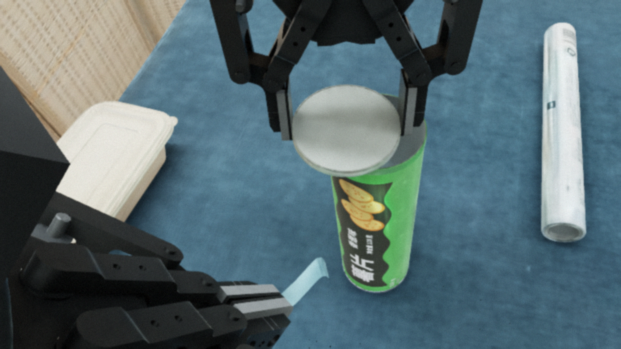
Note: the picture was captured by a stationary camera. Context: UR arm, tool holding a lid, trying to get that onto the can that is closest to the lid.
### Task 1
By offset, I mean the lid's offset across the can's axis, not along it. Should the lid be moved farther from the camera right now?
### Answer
Yes

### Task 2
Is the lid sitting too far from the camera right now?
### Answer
No

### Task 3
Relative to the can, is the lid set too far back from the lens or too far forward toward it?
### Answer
Too far forward toward the lens, 6.2 mm.

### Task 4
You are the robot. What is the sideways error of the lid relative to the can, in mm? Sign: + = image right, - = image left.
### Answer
-19.1 mm

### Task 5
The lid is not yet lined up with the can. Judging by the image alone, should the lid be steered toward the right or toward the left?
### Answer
Toward the right

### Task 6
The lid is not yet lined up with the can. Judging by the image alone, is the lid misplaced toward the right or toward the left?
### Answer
Toward the left

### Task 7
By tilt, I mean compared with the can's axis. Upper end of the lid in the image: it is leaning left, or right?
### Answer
right

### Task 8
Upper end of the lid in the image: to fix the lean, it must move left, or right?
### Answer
left

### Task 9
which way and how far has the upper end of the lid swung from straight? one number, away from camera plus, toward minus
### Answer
-5°

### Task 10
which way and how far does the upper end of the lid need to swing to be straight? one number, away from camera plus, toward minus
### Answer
+5°

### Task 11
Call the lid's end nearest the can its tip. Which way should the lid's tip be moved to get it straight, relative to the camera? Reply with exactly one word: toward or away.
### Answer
toward
